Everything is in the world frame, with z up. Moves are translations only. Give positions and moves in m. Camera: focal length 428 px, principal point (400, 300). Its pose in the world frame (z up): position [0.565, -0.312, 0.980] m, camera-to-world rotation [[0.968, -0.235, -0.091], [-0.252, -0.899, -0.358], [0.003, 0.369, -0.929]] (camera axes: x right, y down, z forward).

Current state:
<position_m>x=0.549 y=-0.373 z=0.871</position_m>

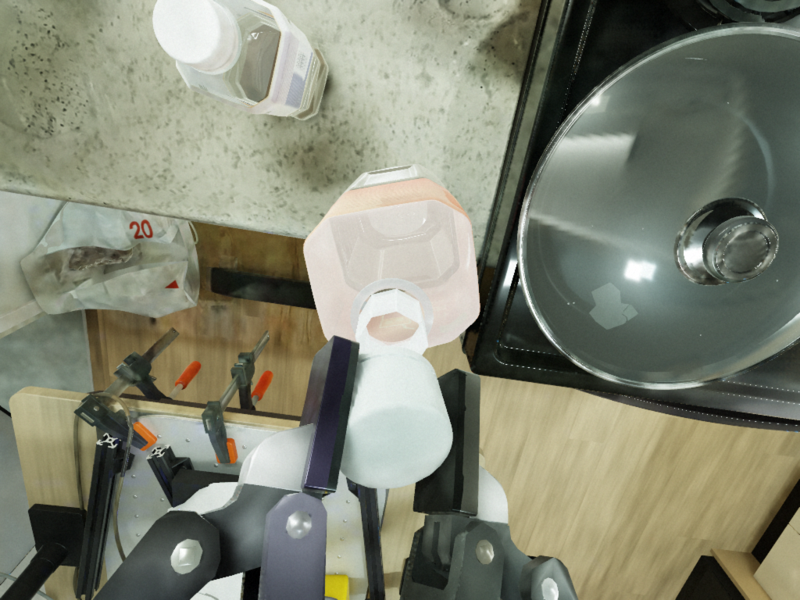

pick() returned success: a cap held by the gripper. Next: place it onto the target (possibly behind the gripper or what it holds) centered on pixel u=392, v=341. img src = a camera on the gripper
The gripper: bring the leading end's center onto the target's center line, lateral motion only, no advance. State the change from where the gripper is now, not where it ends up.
x=0.002 y=0.000 z=0.000

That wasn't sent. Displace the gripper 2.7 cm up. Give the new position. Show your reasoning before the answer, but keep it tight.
Now at x=0.549 y=-0.373 z=0.871
Move by x=0.000 y=0.000 z=0.027
x: 0.549 + 0.000 = 0.549
y: -0.373 + 0.000 = -0.373
z: 0.871 + 0.027 = 0.898
So: x=0.549 y=-0.373 z=0.898
